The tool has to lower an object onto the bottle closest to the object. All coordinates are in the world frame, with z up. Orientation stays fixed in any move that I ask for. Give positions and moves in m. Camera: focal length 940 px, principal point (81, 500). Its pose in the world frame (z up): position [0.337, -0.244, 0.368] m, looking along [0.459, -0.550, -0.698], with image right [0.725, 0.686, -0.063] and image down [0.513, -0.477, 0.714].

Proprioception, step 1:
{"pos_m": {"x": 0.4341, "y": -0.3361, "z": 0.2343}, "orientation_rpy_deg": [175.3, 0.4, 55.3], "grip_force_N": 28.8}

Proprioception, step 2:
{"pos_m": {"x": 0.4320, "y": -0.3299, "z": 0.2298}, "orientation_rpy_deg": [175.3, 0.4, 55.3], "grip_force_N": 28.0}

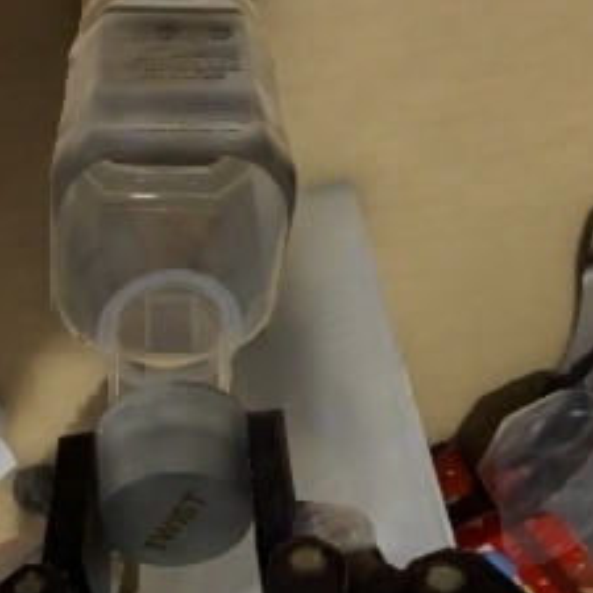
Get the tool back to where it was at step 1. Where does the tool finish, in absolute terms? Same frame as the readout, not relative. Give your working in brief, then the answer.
Now at {"x": 0.4320, "y": -0.3299, "z": 0.2298}
Move by {"x": 0.0021, "y": -0.0062, "z": 0.0045}
x: 0.4320 + 0.0021 = 0.4341
y: -0.3299 - 0.0062 = -0.3361
z: 0.2298 + 0.0045 = 0.2343
So: {"x": 0.4341, "y": -0.3361, "z": 0.2343}
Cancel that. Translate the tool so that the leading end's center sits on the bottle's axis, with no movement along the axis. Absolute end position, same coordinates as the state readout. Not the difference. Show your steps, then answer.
Now at {"x": 0.4320, "y": -0.3299, "z": 0.2298}
Move by {"x": -0.0021, "y": 0.0012, "z": 0.0000}
x: 0.4320 - 0.0021 = 0.4299
y: -0.3299 + 0.0012 = -0.3287
z: 0.2298 + 0.0000 = 0.2298
So: {"x": 0.4299, "y": -0.3287, "z": 0.2298}
